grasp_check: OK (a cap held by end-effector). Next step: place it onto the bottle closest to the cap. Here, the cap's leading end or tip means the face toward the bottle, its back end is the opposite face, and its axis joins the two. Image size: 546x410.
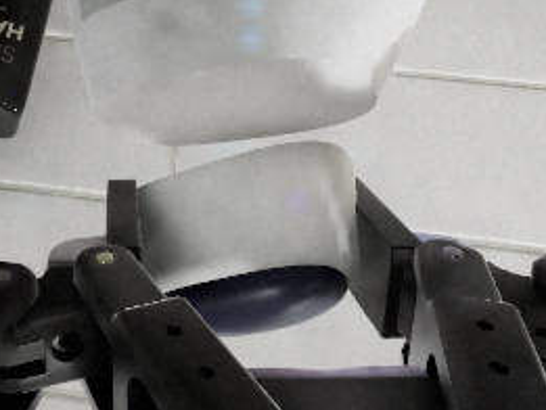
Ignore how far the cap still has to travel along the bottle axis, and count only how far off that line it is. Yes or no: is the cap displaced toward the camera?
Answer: No
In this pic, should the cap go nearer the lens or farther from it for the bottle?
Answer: Nearer
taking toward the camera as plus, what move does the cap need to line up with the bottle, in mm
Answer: +31.7 mm
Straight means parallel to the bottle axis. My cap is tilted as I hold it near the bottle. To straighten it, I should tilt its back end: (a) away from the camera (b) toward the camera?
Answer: a
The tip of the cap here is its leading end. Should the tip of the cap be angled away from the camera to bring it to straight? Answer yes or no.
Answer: no
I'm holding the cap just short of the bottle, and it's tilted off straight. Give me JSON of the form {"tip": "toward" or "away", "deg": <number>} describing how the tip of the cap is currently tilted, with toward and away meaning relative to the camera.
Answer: {"tip": "away", "deg": 6}
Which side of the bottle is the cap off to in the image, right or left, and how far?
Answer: Right, 2.3 mm
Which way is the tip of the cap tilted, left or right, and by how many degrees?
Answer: Left, 9 degrees
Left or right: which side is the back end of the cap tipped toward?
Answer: Right
